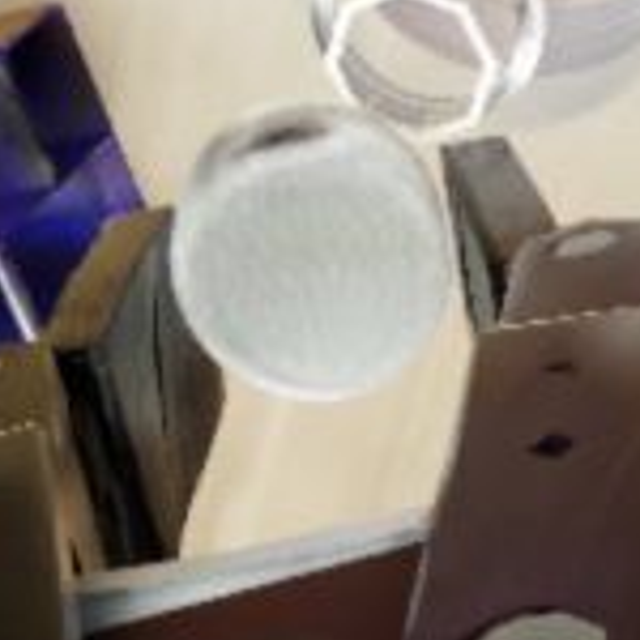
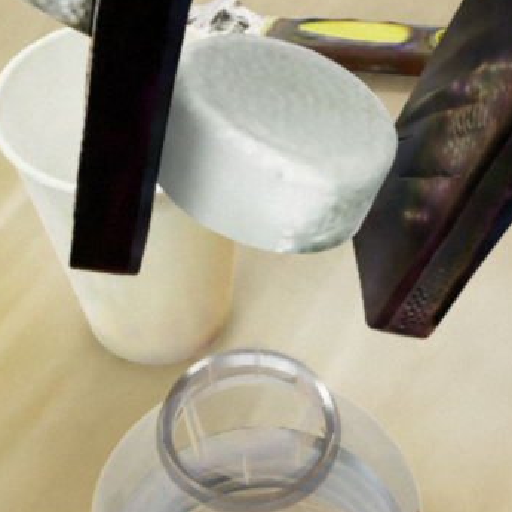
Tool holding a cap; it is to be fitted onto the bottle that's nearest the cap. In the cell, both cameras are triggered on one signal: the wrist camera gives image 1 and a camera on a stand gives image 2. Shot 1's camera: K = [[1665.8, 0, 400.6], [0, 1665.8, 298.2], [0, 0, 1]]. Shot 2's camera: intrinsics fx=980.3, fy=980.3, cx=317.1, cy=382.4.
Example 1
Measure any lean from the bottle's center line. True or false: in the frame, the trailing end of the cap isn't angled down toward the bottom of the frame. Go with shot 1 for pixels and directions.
True

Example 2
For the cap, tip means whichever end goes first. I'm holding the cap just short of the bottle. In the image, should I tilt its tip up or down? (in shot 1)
Up

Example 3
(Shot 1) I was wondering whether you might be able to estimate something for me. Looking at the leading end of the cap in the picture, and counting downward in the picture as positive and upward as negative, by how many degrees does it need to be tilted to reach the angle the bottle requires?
-12°

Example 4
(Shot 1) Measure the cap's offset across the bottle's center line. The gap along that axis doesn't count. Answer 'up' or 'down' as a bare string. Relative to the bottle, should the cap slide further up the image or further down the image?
down

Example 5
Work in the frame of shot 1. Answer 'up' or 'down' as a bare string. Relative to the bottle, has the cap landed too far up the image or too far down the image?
up

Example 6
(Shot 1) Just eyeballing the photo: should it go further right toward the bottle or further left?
It should go further left.

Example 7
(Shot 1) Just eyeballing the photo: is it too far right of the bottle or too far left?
It's too far right.

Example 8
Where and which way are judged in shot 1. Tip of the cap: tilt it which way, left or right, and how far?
16° to the right
